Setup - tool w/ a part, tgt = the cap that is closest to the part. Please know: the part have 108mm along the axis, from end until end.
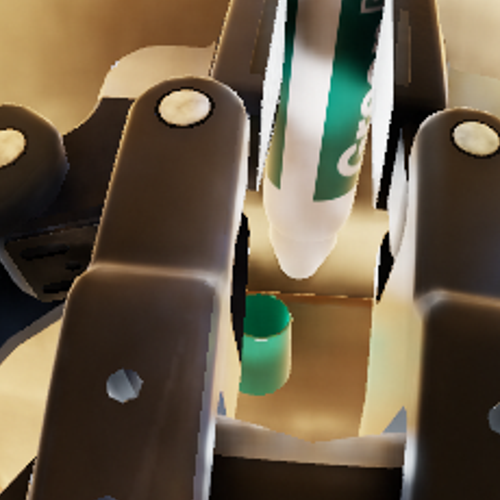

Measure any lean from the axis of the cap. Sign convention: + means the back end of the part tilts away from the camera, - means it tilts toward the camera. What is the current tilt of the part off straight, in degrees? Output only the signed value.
-6
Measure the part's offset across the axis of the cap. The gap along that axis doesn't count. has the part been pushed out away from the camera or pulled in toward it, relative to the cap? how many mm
pulled in toward the camera, 4.9 mm
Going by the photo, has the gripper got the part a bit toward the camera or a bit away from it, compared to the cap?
A bit toward the camera, 4.9 mm.
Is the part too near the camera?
Yes
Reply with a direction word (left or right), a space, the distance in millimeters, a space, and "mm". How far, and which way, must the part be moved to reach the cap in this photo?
left 7.9 mm
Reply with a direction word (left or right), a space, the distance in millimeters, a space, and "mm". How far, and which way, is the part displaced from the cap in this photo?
right 7.9 mm
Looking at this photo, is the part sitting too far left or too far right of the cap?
It's sitting too far right.
